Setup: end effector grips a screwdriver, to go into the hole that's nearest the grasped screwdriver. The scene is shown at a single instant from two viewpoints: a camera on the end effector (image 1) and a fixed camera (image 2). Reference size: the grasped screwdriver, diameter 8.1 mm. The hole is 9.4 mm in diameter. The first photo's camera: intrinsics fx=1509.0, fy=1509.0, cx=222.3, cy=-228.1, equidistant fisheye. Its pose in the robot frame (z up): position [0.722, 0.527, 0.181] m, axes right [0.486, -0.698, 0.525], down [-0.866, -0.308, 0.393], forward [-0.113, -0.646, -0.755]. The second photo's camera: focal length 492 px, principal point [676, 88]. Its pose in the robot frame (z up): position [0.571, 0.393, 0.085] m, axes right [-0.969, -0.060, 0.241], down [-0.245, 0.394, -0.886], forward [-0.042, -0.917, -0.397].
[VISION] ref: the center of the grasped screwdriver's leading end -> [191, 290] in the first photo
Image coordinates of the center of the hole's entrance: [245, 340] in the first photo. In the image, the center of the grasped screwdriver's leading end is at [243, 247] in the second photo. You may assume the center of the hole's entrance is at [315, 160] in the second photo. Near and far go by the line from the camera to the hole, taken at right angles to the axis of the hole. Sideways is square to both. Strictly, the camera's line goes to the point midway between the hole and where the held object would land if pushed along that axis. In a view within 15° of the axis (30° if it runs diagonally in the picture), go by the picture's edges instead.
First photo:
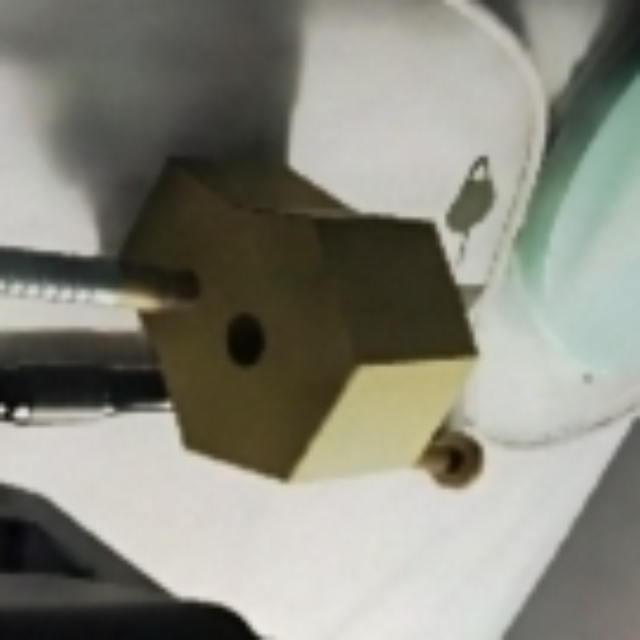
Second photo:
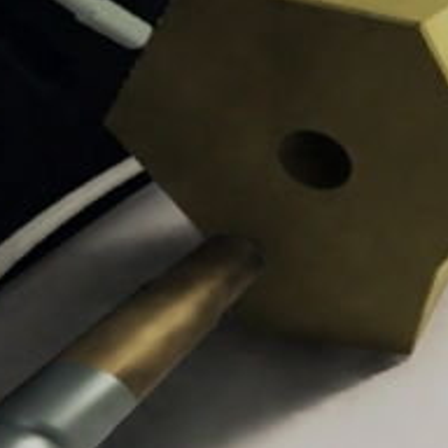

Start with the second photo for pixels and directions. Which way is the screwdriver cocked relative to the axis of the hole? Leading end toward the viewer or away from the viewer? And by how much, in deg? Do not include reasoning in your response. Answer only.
toward, 4 degrees
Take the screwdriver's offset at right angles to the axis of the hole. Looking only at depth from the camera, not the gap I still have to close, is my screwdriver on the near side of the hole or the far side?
It's on the far side.
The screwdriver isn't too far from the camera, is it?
Yes, it is.
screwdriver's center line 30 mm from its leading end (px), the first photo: [45, 275]
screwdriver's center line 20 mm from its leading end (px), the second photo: [63, 412]
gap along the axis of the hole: 8.2 mm
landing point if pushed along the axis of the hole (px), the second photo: [288, 206]
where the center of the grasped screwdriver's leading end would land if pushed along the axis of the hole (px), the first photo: [227, 290]
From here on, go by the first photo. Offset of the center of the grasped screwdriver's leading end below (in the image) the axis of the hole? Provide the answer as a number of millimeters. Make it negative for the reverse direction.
-8.7
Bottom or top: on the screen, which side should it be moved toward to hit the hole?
bottom
